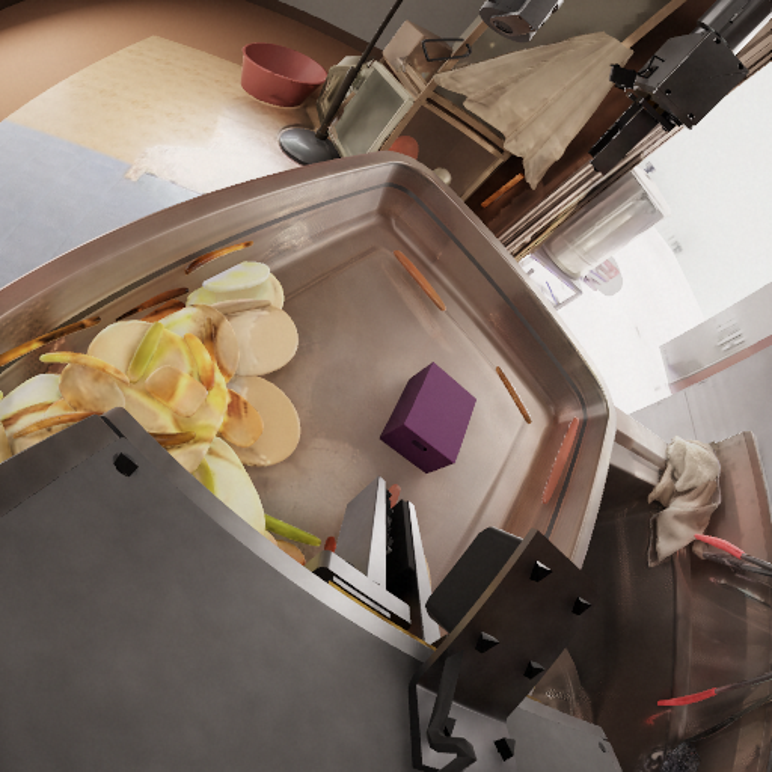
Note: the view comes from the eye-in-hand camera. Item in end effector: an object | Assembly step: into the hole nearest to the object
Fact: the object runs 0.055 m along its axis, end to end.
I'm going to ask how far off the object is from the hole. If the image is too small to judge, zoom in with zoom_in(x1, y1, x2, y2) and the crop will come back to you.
zoom_in(350, 370, 510, 530)
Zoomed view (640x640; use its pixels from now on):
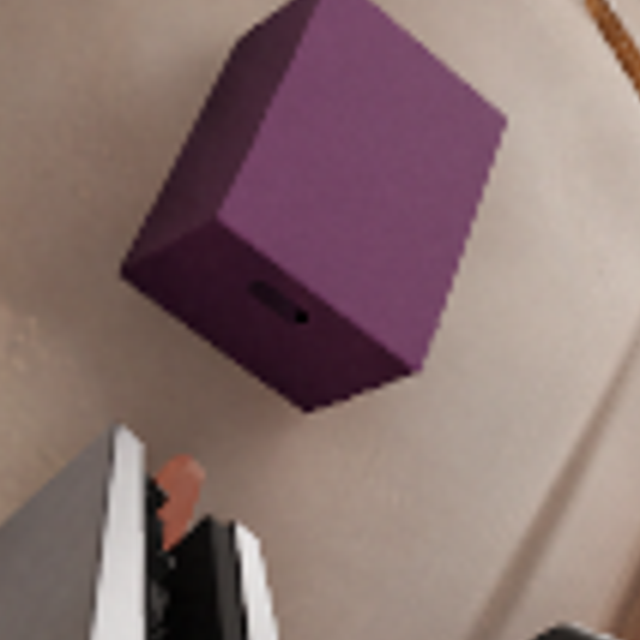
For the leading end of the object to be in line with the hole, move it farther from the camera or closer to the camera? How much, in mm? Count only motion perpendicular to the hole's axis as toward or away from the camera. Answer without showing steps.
Closer, 5 mm
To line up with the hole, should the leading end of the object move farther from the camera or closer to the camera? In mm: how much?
Closer, 5 mm
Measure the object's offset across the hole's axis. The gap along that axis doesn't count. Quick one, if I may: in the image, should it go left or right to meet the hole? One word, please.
right
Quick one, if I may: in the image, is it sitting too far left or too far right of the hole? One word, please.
left
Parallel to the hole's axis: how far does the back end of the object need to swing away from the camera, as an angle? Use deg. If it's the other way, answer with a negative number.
0
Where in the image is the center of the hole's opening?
[277, 302]
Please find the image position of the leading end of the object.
[191, 459]
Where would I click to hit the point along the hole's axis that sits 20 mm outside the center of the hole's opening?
[219, 435]
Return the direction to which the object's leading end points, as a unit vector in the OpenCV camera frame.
[0.43, -0.66, 0.61]
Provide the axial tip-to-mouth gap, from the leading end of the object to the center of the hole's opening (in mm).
22 mm
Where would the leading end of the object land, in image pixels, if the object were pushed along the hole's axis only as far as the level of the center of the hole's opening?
[255, 316]
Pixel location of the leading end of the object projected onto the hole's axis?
[213, 448]
